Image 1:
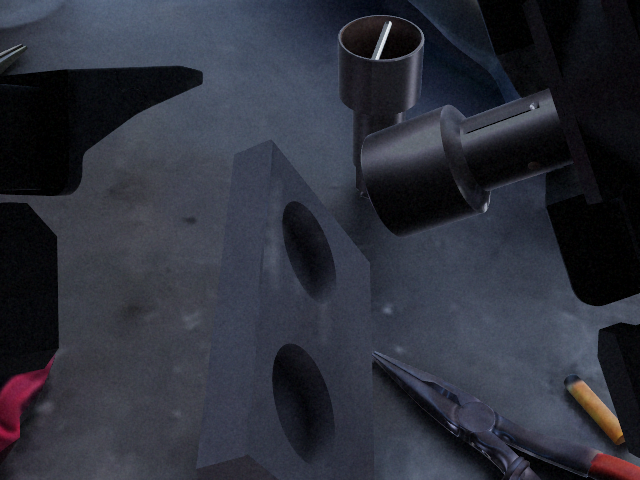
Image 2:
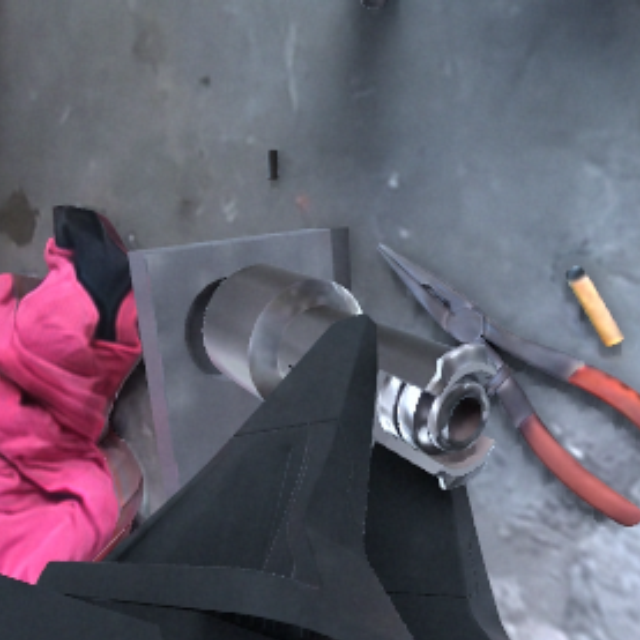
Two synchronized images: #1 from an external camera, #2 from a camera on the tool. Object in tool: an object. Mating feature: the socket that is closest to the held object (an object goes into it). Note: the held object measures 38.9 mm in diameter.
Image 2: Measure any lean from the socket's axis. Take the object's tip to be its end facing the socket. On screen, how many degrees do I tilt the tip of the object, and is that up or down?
6°, down
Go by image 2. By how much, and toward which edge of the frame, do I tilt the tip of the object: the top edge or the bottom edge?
6° toward the bottom edge
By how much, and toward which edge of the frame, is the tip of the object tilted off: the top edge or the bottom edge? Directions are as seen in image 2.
6° toward the top edge
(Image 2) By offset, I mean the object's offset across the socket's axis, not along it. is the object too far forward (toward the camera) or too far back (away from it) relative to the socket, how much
too far forward, 13 mm
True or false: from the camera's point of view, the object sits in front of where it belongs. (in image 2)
True
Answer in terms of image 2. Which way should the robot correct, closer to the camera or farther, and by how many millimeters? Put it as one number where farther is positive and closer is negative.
+13 mm
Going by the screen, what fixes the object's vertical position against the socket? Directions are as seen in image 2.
Bring it lower
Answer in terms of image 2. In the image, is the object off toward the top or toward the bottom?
Top
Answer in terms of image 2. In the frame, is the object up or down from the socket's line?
It's up from the line in the frame.
